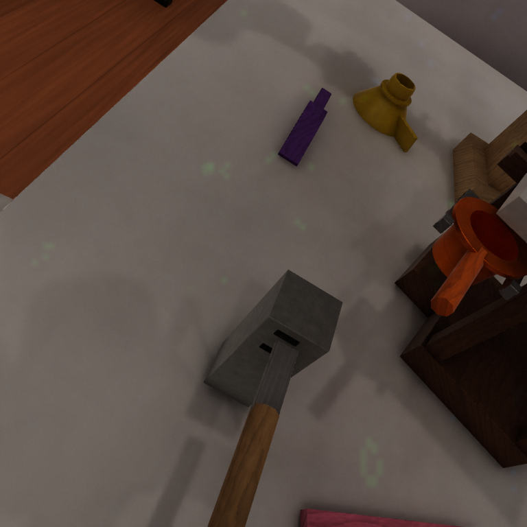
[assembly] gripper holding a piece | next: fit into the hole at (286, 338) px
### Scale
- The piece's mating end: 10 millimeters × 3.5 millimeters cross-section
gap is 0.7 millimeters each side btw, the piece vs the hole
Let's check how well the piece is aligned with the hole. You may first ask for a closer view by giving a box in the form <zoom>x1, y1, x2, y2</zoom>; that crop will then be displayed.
<zoom>210, 290, 360, 440</zoom>
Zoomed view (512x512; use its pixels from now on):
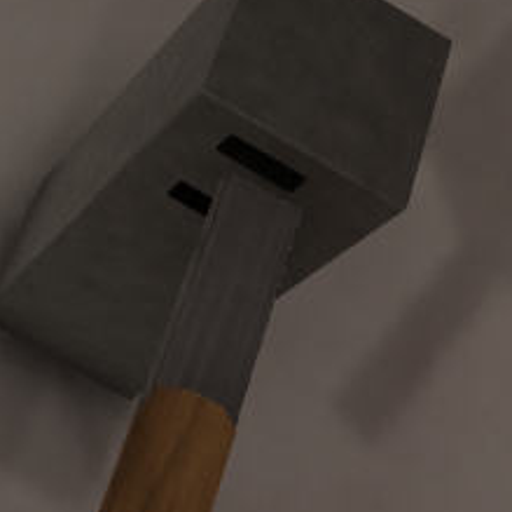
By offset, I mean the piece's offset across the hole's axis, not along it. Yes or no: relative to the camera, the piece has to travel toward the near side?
No
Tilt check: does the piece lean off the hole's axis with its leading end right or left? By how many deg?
1° left
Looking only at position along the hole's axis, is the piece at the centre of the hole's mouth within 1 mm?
no
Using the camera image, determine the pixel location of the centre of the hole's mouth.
[261, 163]
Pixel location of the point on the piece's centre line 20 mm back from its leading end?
[211, 344]
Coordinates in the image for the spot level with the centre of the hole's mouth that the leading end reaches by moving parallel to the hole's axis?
[279, 142]
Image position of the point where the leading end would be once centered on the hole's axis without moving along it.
[242, 215]
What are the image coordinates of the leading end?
[261, 194]
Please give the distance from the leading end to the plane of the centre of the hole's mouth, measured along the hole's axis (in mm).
7.9
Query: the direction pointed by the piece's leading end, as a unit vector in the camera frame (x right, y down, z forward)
[0.31, -0.69, 0.65]
